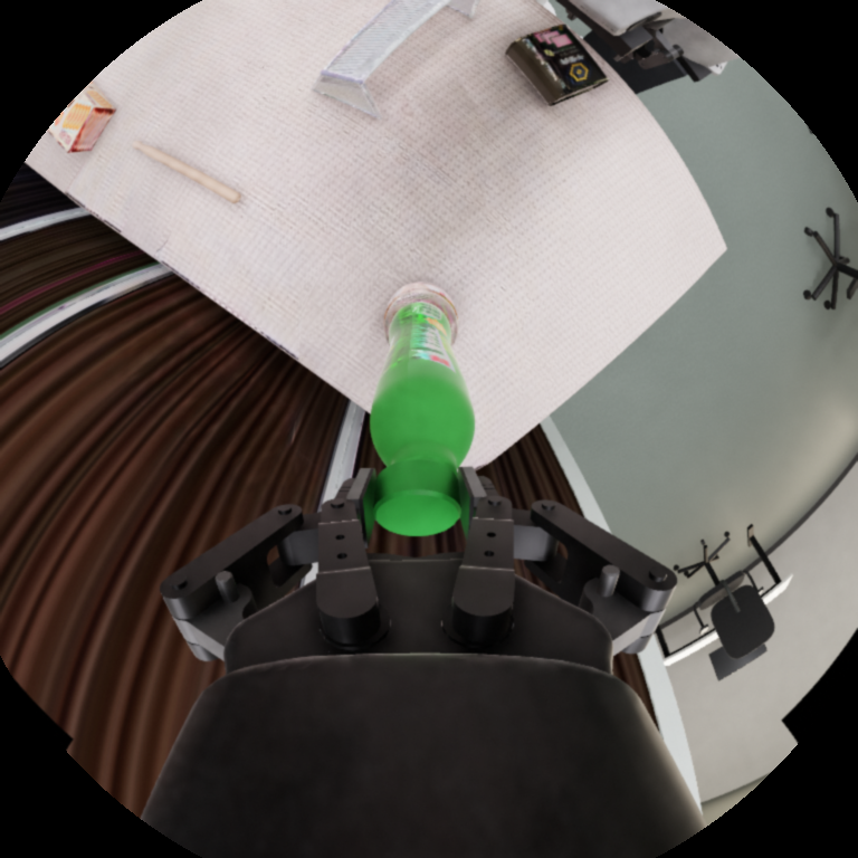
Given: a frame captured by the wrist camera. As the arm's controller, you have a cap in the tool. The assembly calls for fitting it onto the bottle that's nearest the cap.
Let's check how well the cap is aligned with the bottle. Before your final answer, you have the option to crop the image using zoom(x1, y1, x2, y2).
zoom(330, 400, 470, 540)
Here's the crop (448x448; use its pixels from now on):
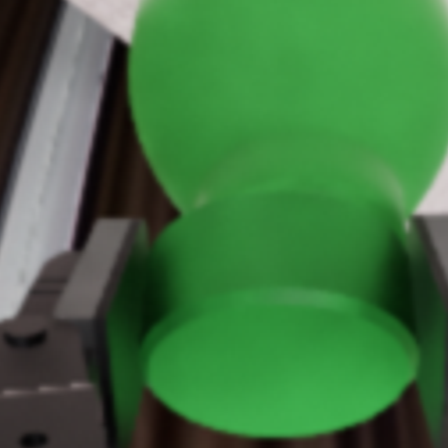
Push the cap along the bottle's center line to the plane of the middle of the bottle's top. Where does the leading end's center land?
(277, 256)
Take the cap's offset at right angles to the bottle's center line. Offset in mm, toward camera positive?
2.8 mm
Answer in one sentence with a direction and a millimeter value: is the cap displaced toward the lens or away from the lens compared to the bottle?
It is displaced 2.8 mm toward the lens.
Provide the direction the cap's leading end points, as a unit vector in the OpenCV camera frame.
[-0.03, -0.70, 0.71]
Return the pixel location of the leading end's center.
(277, 277)
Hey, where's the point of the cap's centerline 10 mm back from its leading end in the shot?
(278, 333)
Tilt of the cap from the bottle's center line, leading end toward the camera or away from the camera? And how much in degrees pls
9° toward
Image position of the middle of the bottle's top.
(301, 268)
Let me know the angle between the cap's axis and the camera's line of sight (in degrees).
54
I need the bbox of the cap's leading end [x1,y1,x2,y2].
[146, 191, 409, 347]
